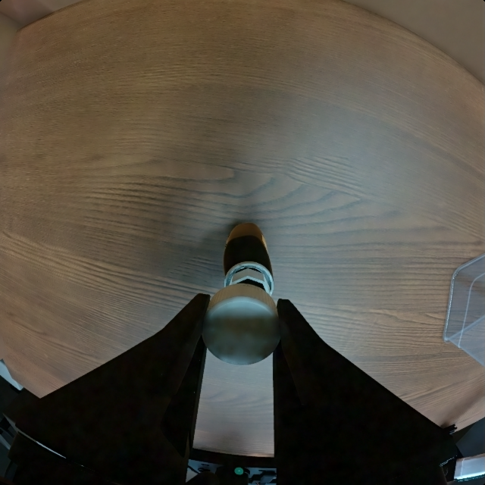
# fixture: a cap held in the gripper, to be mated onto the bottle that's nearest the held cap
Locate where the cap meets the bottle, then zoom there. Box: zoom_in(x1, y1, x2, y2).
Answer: zoom_in(160, 220, 320, 380)
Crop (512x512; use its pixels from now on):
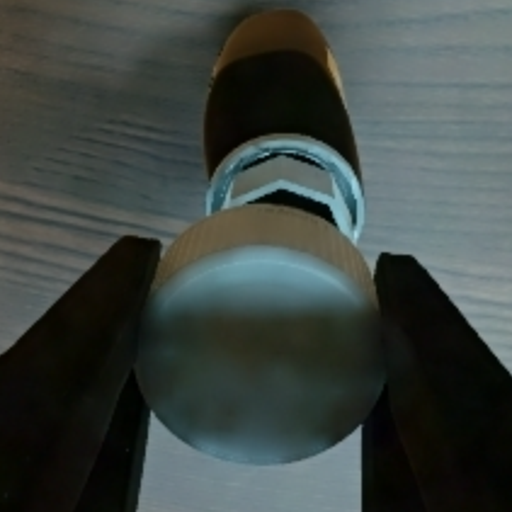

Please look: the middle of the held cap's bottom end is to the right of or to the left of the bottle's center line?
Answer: left

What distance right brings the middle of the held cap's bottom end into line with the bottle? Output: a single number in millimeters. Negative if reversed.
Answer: +3

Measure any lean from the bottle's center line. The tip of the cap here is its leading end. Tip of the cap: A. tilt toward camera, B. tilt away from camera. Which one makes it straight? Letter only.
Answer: A

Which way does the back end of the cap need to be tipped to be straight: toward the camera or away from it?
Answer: The back end needs to be tipped away from the camera.

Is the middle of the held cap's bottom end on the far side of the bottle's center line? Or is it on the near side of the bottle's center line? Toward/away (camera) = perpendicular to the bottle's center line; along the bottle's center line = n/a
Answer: near side

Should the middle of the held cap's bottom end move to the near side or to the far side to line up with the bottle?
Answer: far side

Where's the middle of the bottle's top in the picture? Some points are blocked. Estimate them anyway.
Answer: (283,246)

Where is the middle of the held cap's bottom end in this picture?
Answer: (263,310)

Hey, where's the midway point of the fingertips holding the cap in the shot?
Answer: (263,289)

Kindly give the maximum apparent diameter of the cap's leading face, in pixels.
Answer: 227

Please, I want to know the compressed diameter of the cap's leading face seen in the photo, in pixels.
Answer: 203

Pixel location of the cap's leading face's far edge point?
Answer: (259,406)

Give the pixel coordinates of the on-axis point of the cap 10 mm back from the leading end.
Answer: (261,345)

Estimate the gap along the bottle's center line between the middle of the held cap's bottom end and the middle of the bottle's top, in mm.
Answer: 30

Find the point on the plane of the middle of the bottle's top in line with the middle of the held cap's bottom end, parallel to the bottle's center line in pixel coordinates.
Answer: (269,217)

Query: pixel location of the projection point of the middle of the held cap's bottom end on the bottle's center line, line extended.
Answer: (281,345)

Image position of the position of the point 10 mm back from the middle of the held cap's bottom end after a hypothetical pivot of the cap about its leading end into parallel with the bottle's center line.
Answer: (260,353)
